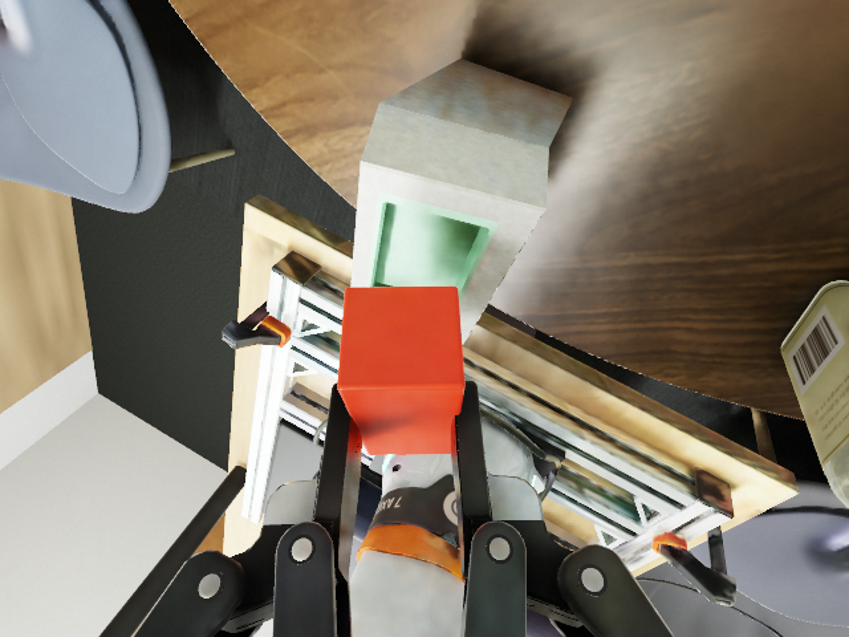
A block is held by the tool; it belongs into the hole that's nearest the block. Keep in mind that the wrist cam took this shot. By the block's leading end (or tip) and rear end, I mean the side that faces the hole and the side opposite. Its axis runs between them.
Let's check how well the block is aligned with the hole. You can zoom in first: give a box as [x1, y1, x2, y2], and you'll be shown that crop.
[260, 140, 610, 490]
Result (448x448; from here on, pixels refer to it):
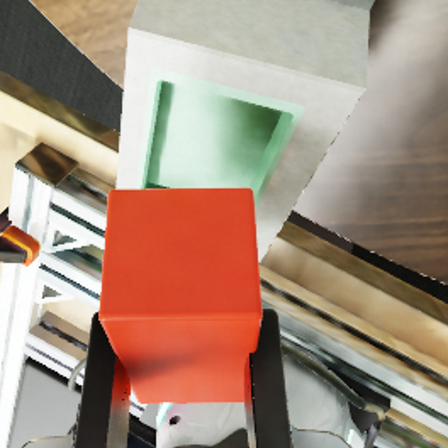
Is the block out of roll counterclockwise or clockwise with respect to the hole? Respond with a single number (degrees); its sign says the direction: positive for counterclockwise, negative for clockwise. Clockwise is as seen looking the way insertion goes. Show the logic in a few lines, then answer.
Across its leading end, its midline runs from [127, 256] to [247, 254]
Matched to the hole, that would run from [126, 250] to [246, 259]
So it's rolled about 11° counterclockwise
=> 11
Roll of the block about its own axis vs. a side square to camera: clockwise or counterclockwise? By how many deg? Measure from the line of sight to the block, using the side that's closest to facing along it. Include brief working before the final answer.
Across its leading end, its midline runs from [127, 256] to [247, 254]
Square to the camera, that would run from [126, 254] to [247, 255]
So it's rolled about 3° counterclockwise
=> 3° counterclockwise
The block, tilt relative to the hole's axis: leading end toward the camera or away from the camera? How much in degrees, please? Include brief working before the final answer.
If it were straight, the block would be seen about 64° from end-on
It's seen about 62° from end-on
Its rear end leans 64 - 62 = 2° toward the camera, so its leading end points away from the camera
=> 2° away
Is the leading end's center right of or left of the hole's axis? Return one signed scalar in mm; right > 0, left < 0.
0.2
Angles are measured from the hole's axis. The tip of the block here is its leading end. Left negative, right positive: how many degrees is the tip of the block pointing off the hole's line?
-10°
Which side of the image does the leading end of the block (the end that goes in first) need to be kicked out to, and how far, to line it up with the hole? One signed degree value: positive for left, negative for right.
-10°
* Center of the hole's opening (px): [203, 172]
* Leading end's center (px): [187, 255]
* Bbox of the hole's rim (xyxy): [137, 79, 295, 237]
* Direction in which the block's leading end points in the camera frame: [-0.01, -0.86, 0.51]
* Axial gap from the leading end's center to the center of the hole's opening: 24.8 mm
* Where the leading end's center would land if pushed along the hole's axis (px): [204, 172]
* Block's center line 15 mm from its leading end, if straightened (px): [175, 312]
